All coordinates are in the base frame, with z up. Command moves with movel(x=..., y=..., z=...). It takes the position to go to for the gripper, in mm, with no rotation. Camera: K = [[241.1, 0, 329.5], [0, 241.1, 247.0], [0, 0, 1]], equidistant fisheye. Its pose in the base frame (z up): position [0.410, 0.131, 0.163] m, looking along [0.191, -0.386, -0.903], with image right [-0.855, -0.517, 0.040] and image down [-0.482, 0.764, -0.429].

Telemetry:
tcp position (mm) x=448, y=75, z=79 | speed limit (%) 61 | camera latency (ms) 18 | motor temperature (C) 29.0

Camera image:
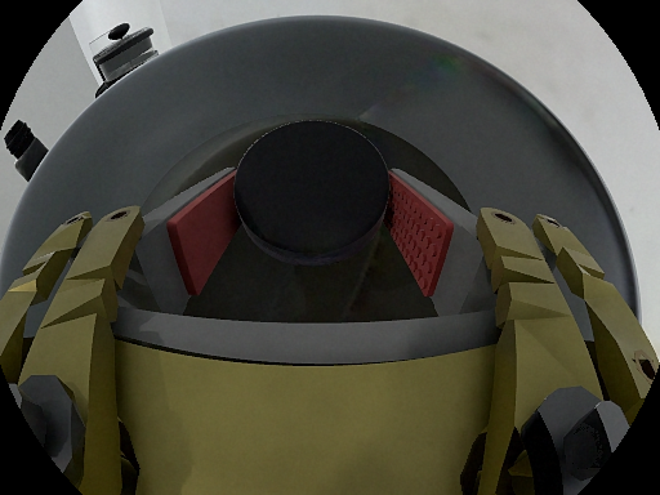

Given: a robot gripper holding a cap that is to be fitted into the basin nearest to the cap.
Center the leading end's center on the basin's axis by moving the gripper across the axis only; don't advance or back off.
movel(x=459, y=80, z=79)
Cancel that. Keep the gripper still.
movel(x=448, y=75, z=79)
